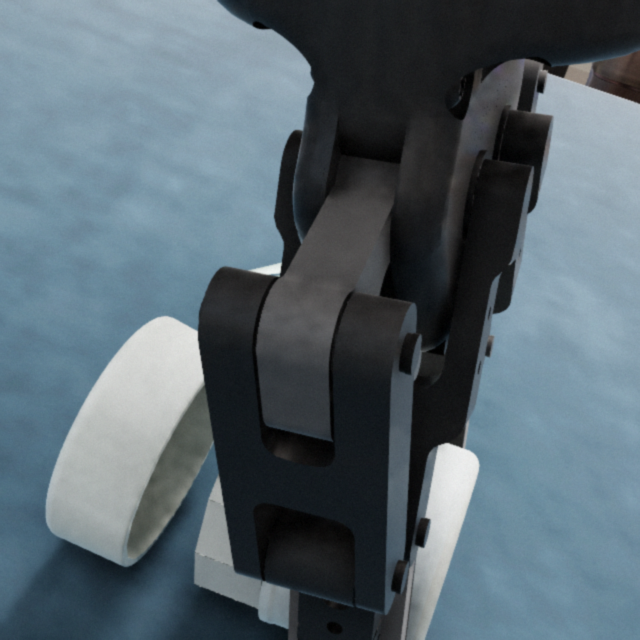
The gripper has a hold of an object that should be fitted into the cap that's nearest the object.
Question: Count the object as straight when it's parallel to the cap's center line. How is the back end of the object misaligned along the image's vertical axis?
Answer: Tilted up

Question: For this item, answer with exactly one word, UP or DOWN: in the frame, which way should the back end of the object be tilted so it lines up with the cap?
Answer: DOWN

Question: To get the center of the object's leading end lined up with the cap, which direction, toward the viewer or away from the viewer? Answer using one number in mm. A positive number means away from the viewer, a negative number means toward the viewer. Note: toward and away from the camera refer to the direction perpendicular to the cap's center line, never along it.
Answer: -5

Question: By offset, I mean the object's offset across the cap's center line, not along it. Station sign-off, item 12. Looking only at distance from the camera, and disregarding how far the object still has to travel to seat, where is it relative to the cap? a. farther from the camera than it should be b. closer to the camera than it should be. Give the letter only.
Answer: a

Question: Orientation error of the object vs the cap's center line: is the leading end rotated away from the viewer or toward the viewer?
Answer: Away

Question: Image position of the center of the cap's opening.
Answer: (184, 458)

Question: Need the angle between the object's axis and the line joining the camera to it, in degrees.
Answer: 78

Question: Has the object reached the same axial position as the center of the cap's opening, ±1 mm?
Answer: No

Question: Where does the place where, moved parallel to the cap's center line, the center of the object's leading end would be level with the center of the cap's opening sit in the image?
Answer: (187, 461)
